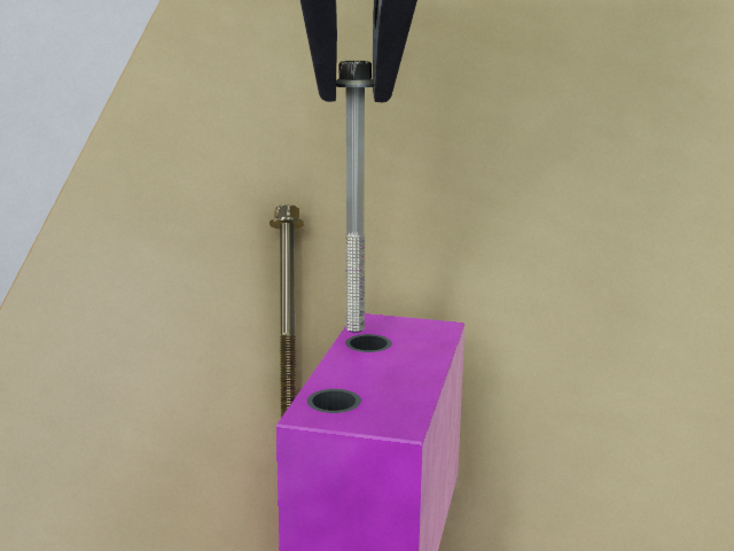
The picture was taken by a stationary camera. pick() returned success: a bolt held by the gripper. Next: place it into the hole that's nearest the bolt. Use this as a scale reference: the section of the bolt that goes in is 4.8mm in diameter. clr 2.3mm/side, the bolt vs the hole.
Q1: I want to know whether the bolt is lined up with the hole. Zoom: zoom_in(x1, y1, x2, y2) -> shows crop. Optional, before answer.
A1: zoom_in(260, 210, 440, 390)
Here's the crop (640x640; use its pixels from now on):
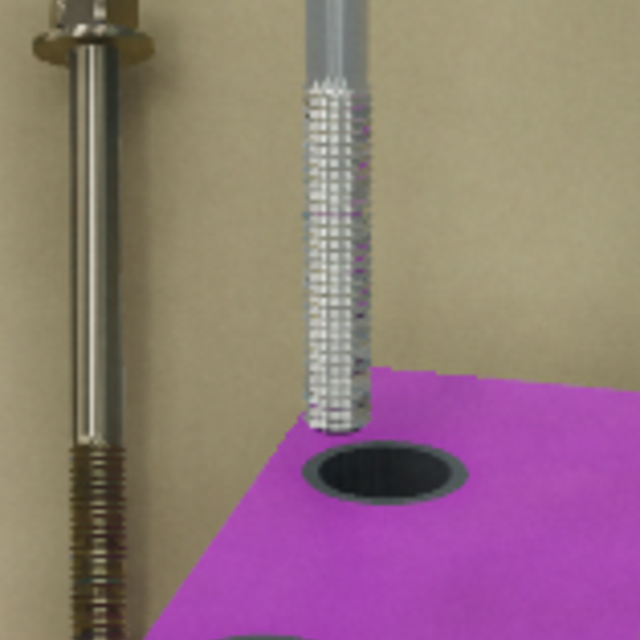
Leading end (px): [337, 427]
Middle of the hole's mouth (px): [385, 472]
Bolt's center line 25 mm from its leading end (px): [337, 73]
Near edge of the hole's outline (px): [385, 498]
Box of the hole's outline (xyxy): [318, 446, 452, 498]
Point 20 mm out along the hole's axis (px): [388, 197]
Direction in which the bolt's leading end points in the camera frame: [0.00, 0.96, 0.30]
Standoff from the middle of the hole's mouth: 3.9 mm
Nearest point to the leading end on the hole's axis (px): [385, 420]
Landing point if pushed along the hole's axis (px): [337, 479]

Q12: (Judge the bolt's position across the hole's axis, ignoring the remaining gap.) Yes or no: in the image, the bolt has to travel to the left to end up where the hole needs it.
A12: No

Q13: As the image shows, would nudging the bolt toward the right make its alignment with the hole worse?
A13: No

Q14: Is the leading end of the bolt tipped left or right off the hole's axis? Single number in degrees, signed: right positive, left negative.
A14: 0

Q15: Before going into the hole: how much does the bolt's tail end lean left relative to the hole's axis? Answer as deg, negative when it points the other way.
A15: 0

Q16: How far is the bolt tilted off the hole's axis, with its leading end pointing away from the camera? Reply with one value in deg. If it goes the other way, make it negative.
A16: -1
